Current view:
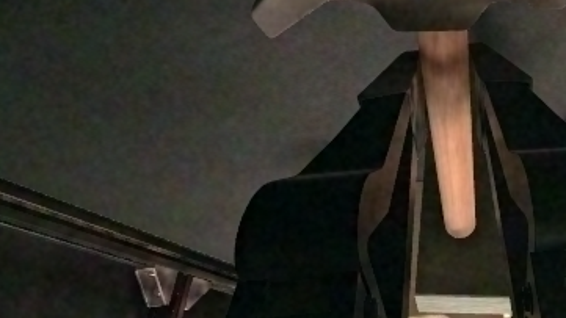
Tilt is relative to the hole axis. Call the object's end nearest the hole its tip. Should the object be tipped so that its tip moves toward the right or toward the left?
Its tip should move toward the left.
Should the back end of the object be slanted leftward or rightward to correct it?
It should be slanted rightward.
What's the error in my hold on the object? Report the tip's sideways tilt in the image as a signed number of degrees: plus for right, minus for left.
4°
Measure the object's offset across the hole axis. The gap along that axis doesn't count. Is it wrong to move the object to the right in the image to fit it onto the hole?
Yes
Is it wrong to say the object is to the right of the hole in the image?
No
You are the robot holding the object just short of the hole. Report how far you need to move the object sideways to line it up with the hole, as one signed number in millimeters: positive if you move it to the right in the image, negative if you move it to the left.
-1.9 mm
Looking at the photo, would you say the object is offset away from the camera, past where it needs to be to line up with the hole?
No
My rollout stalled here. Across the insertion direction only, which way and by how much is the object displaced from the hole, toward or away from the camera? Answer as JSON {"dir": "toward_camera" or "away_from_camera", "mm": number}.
{"dir": "toward_camera", "mm": 8.5}
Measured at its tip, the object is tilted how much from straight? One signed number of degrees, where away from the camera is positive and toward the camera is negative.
-6°
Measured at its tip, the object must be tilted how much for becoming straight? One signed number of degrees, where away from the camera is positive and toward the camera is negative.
+6°
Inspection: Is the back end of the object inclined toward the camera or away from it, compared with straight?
The back end is inclined 6° away from the camera.
